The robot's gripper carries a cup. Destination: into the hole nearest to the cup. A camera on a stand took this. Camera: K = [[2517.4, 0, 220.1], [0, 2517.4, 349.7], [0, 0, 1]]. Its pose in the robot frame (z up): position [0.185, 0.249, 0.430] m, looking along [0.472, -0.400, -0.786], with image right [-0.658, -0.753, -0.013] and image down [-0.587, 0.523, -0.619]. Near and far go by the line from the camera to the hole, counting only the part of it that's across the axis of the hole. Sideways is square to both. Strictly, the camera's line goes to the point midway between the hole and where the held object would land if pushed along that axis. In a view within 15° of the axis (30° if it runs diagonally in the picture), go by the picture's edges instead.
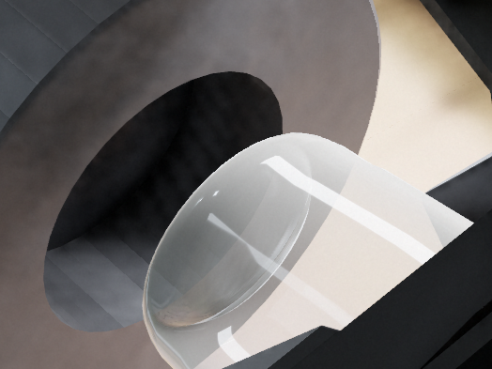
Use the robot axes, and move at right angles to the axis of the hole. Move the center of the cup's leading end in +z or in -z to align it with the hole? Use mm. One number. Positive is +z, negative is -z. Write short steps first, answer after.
Move down in the image ≈ 3.5 mm, along [0.00, 0.87, -0.49]
Move away from the camera ≈ 0.4 mm, along [0.00, -0.49, -0.87]
z: 3.5 × -0.49 + 0.4 × -0.87 = -2.1 mm
Final answer: -2.1
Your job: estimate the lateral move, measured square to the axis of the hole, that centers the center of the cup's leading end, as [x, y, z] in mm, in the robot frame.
[0.0, 2.9, -2.1]
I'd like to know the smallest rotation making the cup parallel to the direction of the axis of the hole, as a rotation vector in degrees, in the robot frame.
[0, 1, -2]
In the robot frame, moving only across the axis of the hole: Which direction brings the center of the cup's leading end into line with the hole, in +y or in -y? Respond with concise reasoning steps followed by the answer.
Move down in the image ≈ 3.5 mm, along [0.00, 0.87, -0.49]
Move away from the camera ≈ 0.4 mm, along [0.00, -0.49, -0.87]
y: 3.5 × 0.87 + 0.4 × -0.49 = 2.8 mm
Final answer: +y
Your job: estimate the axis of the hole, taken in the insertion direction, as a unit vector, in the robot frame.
[1.00, 0.00, 0.00]
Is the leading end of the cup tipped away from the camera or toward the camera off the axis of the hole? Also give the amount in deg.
toward, 2°
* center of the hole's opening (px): [166, 204]
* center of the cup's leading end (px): [231, 235]
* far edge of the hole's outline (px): [225, 255]
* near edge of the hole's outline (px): [100, 149]
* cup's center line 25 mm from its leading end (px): [327, 314]
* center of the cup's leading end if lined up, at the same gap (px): [219, 250]
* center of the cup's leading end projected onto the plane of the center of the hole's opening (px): [177, 189]
